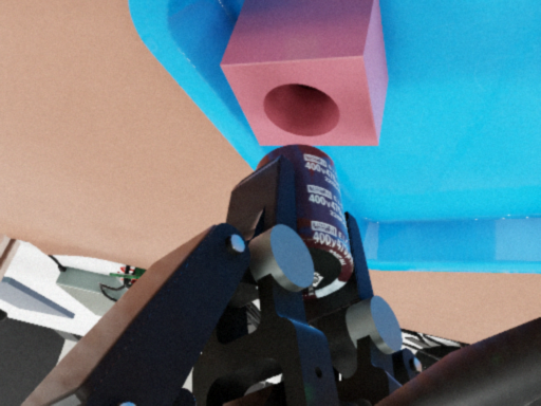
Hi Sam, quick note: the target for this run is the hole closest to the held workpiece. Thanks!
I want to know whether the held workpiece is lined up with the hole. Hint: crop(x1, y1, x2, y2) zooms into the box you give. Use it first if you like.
crop(140, 20, 410, 290)
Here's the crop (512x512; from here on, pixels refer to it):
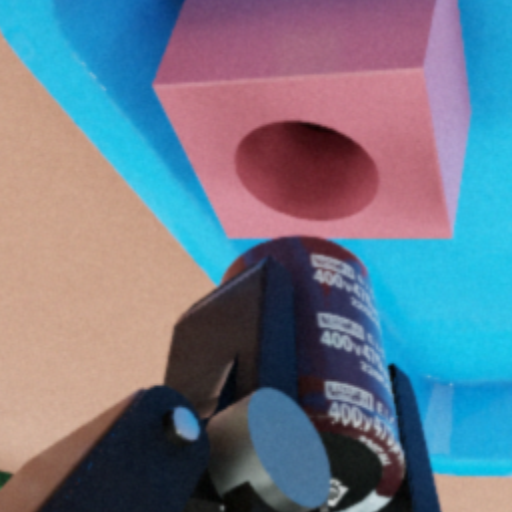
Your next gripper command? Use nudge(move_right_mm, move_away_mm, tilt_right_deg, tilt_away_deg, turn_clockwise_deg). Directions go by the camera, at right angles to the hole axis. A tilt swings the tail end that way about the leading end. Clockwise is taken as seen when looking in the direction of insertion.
nudge(-4.0, 1.0, -12, 18, 0)
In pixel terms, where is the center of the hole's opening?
[305, 174]
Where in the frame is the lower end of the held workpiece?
[294, 294]
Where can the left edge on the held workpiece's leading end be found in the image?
[217, 286]
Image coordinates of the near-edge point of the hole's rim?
[317, 124]
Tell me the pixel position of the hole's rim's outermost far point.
[295, 217]
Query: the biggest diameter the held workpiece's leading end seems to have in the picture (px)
156 px
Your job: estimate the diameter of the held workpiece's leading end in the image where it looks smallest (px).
117 px
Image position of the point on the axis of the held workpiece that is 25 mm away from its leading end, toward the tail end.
[302, 385]
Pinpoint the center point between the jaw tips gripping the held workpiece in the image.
[298, 347]
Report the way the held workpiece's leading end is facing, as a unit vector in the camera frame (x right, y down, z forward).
[-0.02, -0.70, 0.71]
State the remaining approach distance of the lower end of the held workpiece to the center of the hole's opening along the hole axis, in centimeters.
3.2 cm
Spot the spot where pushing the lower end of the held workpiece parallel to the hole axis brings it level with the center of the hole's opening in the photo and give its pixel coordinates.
[323, 175]
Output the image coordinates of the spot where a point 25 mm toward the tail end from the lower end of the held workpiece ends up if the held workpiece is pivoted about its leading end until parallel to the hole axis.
[268, 403]
